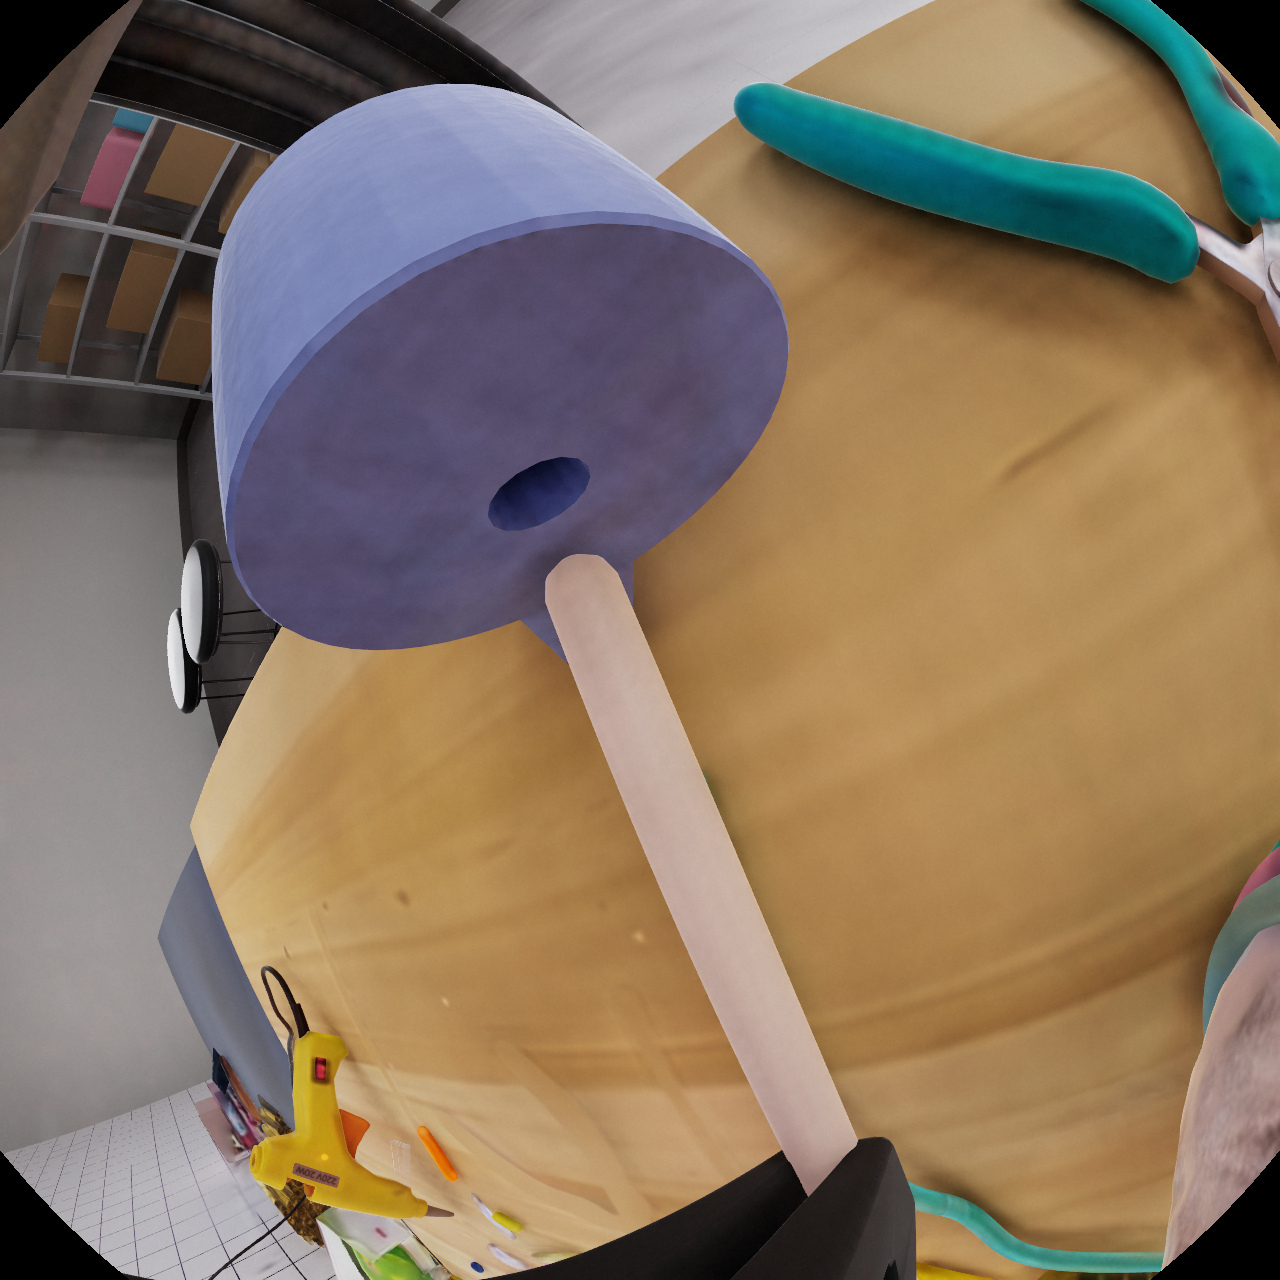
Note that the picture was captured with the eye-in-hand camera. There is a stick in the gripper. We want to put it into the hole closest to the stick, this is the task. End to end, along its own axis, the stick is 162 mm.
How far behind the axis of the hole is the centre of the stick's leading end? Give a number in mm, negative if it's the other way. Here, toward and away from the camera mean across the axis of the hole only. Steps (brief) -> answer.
Leading end at (570, 561), hole at (539, 495)
Gap along the axis ≈ 2.9 mm
Pushed straight in, it lands at (558, 538)
Its miss has a component of 46.5 px away from the viewer
Scale that way ≈ 5.05 px/mm
Offset = 46.5 / 5.05 = 9.2 mm
Answer: 9.2

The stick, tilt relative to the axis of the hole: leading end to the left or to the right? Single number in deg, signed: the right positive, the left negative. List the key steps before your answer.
Leading end at (570, 561)
50 mm back along its center line: (769, 1024)
If it were straight, that would be at (817, 1003)
The difference has a component of 52.3 px to the left
At about 10.49 px/mm, that's 52.3 / 10.49 = 5.0 mm
Its back end leans asin(5.0 / 50) = 6° that way, so its leading end points to the right
Answer: 6

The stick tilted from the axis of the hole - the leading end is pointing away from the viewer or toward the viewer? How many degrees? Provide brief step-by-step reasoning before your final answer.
If it were straight, the stick would be seen about 66° from end-on
It's seen about 67° from end-on
Its back end leans 67 - 66 = 1° away from the viewer, so its leading end points toward the viewer
Answer: 1 deg toward

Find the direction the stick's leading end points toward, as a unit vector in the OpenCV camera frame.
[-0.39, -0.89, 0.23]

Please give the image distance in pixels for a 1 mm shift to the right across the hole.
11.5

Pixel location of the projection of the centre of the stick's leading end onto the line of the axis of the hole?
(553, 520)

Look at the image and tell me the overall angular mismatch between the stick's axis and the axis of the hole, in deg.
6

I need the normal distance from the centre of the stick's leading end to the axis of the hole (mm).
9.2
